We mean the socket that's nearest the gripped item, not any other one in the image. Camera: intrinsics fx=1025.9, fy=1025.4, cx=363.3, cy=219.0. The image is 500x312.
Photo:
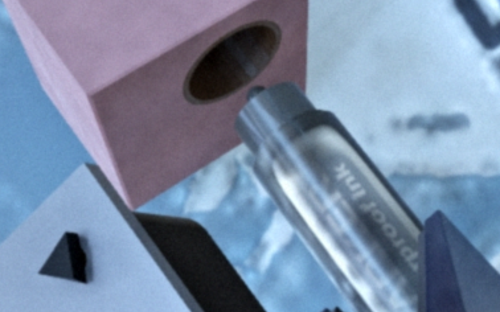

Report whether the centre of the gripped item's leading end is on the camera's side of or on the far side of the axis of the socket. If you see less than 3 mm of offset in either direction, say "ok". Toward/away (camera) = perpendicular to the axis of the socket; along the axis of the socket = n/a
ok

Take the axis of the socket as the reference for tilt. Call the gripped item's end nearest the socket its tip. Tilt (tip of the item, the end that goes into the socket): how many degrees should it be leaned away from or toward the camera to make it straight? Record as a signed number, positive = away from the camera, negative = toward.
-3.2°

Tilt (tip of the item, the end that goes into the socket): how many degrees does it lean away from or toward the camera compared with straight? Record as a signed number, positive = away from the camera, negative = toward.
3.2°

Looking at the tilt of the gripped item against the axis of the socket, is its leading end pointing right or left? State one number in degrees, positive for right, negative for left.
+0.8

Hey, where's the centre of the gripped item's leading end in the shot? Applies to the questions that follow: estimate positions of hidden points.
[251, 88]

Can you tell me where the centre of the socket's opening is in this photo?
[233, 63]

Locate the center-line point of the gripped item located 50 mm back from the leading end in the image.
[395, 276]

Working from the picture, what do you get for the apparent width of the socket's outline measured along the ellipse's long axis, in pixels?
104 px

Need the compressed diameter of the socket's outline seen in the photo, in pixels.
47 px

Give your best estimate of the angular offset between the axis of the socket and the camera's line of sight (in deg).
63.7°

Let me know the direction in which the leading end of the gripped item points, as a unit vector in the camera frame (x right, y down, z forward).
[-0.58, -0.75, 0.31]

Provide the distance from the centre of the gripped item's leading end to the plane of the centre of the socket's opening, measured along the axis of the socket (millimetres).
7.0 mm

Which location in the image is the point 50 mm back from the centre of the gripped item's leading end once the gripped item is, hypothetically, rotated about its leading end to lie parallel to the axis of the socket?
[400, 276]

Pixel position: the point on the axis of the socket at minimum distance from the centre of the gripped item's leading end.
[252, 88]

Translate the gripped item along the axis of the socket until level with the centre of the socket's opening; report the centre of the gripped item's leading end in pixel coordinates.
[232, 64]
